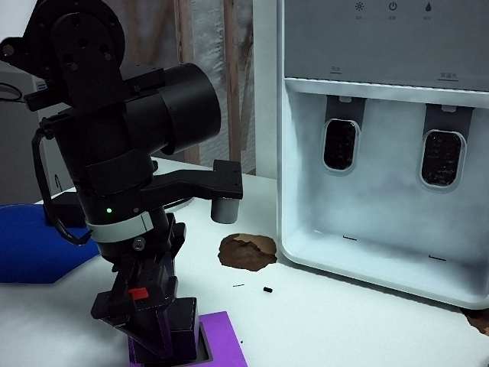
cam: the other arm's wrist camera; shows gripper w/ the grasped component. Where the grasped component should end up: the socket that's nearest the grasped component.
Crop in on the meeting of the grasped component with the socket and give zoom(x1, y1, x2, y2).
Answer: zoom(70, 227, 210, 367)
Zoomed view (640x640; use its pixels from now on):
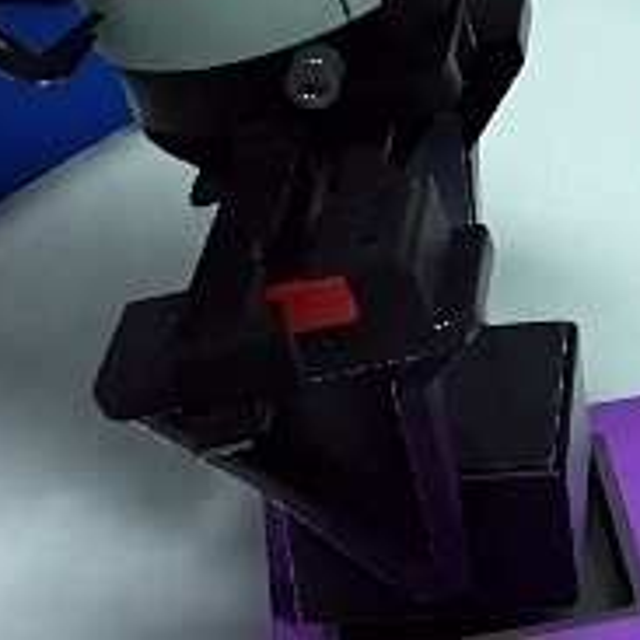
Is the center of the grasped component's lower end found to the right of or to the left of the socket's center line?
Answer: left
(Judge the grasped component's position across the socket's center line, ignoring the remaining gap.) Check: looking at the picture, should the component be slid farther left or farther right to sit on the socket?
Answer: Farther right
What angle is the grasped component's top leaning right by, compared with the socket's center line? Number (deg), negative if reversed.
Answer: -1
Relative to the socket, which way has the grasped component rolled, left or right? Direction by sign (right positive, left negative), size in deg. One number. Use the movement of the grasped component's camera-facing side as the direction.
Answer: -12
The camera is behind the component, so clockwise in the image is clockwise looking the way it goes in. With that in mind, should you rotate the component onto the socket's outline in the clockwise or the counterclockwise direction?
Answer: Rotate it in the counterclockwise direction.
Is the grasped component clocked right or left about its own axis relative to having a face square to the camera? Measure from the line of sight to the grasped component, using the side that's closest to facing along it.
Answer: left
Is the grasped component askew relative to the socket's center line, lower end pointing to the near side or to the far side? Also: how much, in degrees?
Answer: 0 degrees
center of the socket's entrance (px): [474, 544]
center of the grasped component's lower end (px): [452, 533]
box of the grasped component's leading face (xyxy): [298, 446, 591, 630]
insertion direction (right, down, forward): [0.02, 0.93, 0.36]
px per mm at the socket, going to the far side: 3.4
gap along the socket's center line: 2.3 mm
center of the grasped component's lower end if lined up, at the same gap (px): [474, 534]
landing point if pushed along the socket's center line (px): [453, 544]
